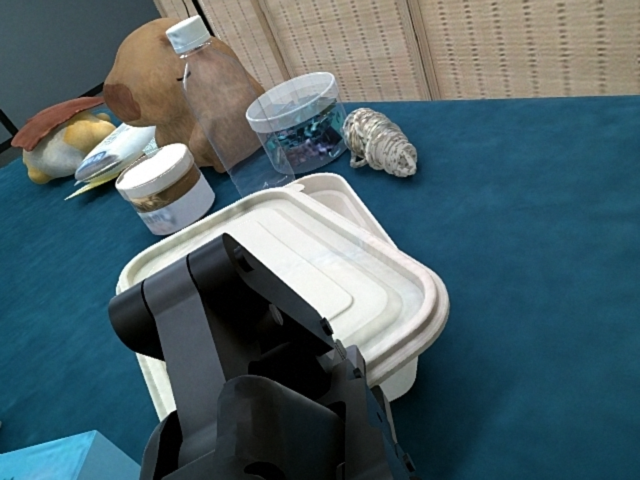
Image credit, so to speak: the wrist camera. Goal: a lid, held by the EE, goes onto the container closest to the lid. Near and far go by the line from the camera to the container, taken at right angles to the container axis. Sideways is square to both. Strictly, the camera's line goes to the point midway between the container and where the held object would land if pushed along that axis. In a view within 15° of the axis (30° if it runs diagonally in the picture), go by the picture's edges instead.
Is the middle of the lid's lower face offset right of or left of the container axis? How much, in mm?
Left, 12.3 mm
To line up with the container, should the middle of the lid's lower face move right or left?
Right
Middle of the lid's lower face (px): [260, 286]
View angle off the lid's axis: 55 degrees
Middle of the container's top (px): [276, 270]
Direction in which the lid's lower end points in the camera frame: [0.27, 0.80, 0.54]
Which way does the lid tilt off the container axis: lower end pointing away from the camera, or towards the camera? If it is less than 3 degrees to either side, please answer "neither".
neither
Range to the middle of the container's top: 28.4 cm
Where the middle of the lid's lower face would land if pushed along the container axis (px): [272, 306]
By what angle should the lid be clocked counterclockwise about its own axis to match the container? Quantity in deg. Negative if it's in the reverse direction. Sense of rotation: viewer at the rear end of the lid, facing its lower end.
-15
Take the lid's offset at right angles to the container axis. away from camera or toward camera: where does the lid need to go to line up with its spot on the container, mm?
away from camera, 27.1 mm
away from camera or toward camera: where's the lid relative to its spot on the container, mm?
toward camera, 27.1 mm
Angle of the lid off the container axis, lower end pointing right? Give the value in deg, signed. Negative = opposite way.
-6
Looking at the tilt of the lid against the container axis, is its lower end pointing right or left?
Left
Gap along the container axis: 15.3 mm
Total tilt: 6 degrees
